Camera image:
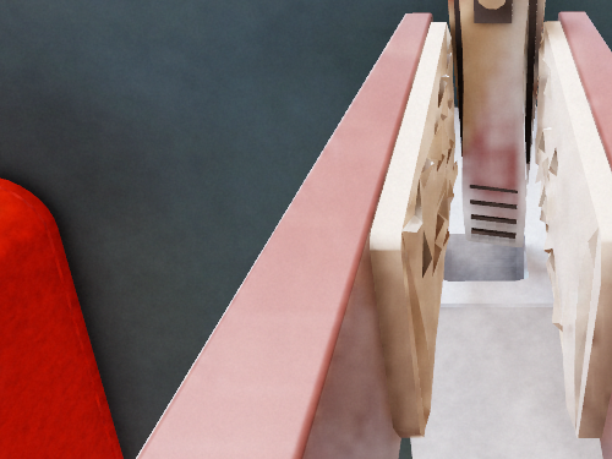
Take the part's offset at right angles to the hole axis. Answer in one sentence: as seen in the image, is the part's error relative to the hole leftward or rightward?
Its error is rightward.
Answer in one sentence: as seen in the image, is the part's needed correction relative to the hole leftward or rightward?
Its needed correction is leftward.
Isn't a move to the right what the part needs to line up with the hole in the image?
No
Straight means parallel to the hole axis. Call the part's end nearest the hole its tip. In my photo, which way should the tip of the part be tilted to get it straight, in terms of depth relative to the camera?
Toward the camera
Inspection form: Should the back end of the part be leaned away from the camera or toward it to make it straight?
The back end should be leaned 15° away from the camera.
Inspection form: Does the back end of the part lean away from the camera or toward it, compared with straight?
The back end leans 15° toward the camera.
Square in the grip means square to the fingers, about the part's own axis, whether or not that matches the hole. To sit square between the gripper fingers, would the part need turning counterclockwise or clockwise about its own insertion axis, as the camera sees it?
Counterclockwise
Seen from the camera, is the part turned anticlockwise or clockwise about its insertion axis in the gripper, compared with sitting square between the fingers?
Clockwise
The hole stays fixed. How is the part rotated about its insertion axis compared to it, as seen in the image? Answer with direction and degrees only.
clockwise 8 degrees
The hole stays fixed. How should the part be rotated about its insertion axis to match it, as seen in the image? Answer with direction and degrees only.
counterclockwise 8 degrees
